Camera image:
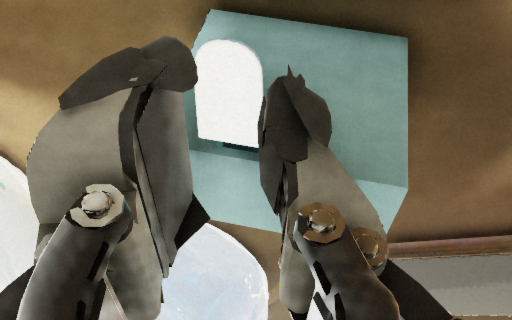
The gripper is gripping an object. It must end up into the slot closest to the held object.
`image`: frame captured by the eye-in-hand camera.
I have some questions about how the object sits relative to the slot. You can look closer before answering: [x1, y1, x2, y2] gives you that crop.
[140, 0, 370, 230]
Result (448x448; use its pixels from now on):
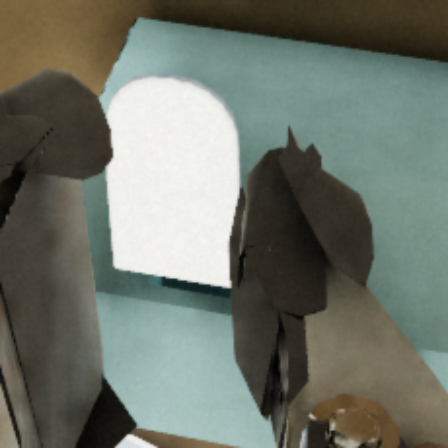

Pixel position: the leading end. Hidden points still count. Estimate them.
(175, 275)

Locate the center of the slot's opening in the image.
(230, 279)

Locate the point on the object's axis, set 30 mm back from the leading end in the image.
(172, 121)

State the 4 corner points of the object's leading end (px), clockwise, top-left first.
(116, 260), (237, 281), (235, 289), (113, 269)

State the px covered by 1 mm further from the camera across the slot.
4.8

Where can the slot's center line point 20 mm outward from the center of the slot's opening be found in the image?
(235, 186)

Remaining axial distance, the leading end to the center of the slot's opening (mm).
1.6 mm

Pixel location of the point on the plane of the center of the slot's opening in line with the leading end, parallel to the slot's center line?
(175, 282)

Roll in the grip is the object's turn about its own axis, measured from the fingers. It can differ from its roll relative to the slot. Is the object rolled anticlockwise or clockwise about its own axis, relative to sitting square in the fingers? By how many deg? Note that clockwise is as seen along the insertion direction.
Clockwise, 13 deg

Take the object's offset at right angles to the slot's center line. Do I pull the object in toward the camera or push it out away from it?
Push it out away from the camera, 0.7 mm.

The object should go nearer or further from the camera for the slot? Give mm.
Further, 0.7 mm.

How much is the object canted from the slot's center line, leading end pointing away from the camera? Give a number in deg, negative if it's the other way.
-1

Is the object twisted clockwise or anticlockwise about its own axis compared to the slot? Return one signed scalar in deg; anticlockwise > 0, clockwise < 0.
0

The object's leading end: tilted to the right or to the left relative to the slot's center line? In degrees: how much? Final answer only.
0 deg

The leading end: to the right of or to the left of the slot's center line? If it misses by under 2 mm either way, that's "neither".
Left
